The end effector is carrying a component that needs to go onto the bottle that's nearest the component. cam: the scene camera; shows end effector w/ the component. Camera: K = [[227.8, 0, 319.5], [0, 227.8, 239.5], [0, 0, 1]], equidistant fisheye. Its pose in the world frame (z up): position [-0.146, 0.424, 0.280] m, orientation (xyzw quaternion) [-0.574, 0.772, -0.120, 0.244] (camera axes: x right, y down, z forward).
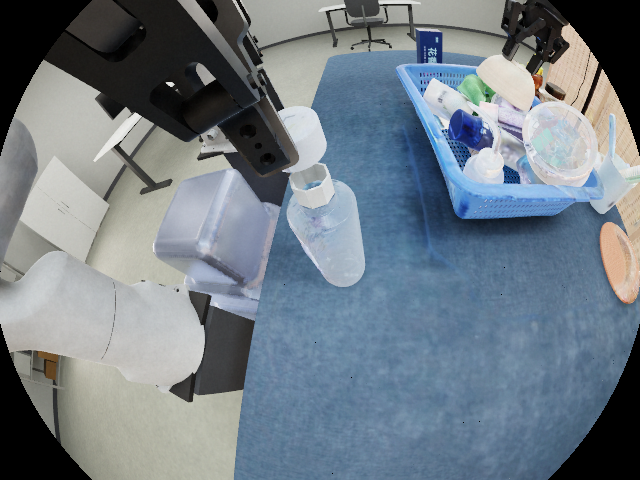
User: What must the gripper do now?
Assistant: Swing the component's top 2° right and 6° away from the camera, pivoting on its lower end. Then slide it straight on.
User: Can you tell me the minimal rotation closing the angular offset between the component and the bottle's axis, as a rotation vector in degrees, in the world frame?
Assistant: [2, 6, 0]
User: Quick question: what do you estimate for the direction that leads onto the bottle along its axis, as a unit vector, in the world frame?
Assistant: [0.00, 0.00, -1.00]
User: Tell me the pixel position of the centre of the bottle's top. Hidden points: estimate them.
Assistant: x=308, y=175
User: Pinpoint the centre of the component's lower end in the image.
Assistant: x=299, y=151
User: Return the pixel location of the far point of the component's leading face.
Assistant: x=292, y=135
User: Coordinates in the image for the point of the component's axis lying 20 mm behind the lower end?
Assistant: x=286, y=126
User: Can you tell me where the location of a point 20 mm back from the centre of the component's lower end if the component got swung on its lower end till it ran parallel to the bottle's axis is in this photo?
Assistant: x=287, y=123
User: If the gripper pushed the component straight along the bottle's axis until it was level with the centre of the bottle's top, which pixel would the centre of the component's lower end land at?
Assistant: x=309, y=175
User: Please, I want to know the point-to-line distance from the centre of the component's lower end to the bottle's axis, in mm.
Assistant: 0.3 mm
